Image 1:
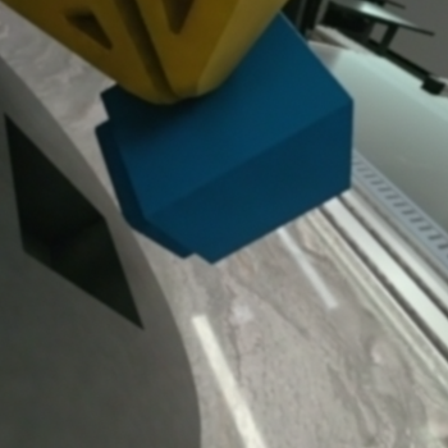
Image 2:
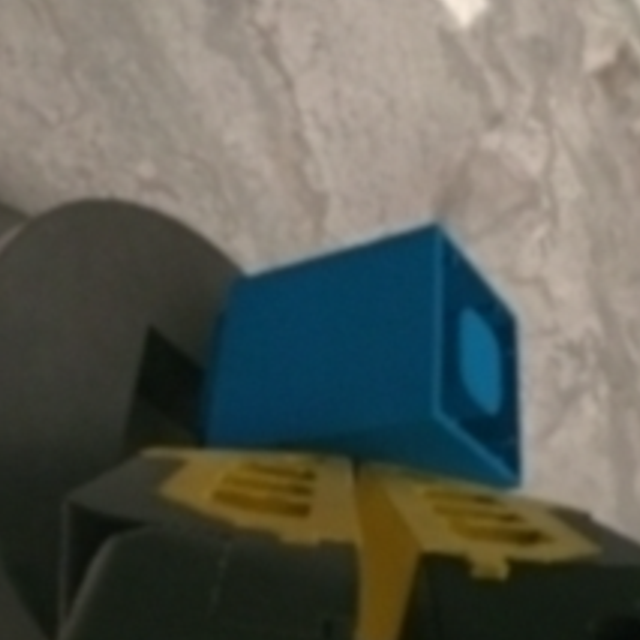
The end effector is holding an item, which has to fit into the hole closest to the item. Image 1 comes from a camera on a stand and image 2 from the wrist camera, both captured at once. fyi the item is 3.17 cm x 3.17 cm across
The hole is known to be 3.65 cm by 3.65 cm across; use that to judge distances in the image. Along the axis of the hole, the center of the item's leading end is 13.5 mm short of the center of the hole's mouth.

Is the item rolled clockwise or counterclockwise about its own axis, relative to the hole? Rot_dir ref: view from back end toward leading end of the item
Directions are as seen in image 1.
Counterclockwise
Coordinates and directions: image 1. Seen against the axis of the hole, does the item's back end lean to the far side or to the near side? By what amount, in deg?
Near side, 10 degrees
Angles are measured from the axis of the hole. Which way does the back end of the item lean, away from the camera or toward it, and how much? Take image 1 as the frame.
Toward the camera, 10 degrees.
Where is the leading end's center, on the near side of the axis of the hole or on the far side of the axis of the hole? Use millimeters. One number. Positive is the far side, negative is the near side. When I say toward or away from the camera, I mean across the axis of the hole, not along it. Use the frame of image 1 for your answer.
5.0
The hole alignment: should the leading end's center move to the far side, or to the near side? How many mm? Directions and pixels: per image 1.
Near side, 5.0 mm
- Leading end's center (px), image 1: [142, 198]
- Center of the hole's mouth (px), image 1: [78, 228]
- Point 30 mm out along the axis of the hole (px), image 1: [208, 159]
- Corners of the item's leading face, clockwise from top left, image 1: [89, 121], [153, 180], [187, 263], [124, 225]
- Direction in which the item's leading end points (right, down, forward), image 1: [-0.87, 0.48, 0.05]
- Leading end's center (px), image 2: [251, 406]
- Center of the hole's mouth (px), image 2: [202, 456]
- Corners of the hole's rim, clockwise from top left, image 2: [149, 323], [274, 425], [257, 587], [109, 493]
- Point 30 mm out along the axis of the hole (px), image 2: [339, 402]
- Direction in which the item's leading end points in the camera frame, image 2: [-0.84, 0.30, 0.45]
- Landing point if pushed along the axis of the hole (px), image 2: [193, 429]
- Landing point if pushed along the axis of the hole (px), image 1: [86, 227]
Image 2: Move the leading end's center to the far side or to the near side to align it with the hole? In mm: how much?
Near side, 0.5 mm
